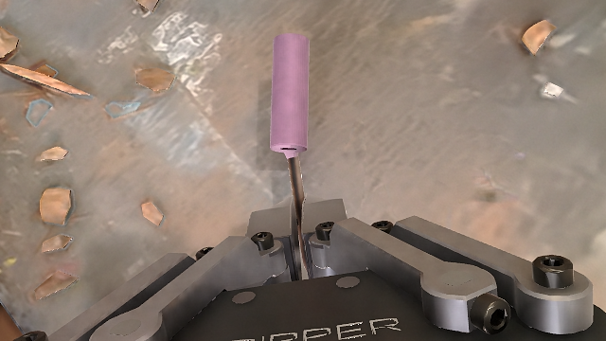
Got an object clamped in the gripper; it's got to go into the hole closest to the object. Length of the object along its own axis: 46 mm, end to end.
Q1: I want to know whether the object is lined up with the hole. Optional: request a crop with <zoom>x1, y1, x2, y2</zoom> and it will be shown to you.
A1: <zoom>230, 120, 330, 220</zoom>
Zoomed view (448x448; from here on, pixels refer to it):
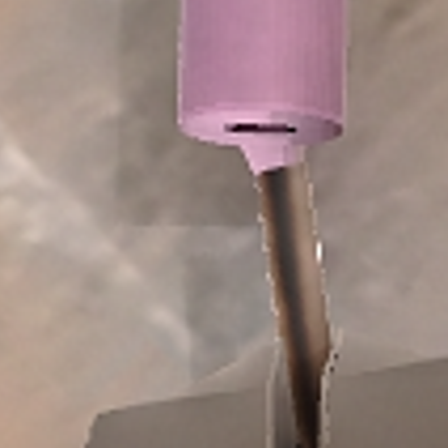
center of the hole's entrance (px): [261, 129]
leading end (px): [280, 167]
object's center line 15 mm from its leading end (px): [307, 339]
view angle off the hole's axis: 77°
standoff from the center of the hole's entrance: 3.3 mm
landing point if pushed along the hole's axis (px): [281, 129]
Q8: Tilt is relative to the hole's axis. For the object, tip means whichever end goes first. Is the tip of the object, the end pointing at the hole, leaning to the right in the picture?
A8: No
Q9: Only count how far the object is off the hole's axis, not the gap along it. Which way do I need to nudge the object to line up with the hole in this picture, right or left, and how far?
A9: Left, 1.7 mm
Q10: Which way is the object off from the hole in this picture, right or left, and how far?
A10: Right, 1.7 mm
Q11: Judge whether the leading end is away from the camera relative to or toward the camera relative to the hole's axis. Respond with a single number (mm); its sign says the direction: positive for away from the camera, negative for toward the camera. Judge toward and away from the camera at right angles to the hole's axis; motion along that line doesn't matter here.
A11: 0.0
